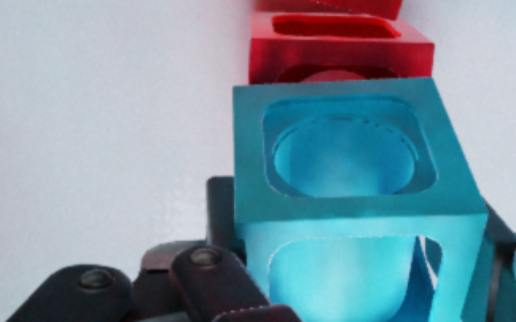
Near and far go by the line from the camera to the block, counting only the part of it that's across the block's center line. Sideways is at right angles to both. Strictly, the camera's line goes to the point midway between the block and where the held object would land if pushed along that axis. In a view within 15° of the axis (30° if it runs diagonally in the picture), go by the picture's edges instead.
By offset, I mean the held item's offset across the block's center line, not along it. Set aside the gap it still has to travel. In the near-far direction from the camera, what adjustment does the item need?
Move it nearer the camera.

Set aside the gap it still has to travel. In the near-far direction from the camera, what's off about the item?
It's too far from the camera.

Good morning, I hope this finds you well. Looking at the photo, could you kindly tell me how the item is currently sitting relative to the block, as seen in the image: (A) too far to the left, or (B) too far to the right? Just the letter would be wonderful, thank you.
A

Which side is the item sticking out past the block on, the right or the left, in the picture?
left

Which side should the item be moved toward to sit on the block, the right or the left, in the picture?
right

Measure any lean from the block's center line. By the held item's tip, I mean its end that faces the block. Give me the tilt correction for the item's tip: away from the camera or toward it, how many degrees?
Away from the camera, 19°

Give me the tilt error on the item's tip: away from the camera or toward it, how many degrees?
Toward the camera, 19°

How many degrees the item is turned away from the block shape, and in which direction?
2° counterclockwise

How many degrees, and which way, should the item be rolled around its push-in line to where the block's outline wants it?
2° clockwise.

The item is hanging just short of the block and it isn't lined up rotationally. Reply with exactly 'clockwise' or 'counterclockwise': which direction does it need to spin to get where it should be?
clockwise

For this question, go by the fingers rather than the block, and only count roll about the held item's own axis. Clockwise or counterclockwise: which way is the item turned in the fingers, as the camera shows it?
counterclockwise
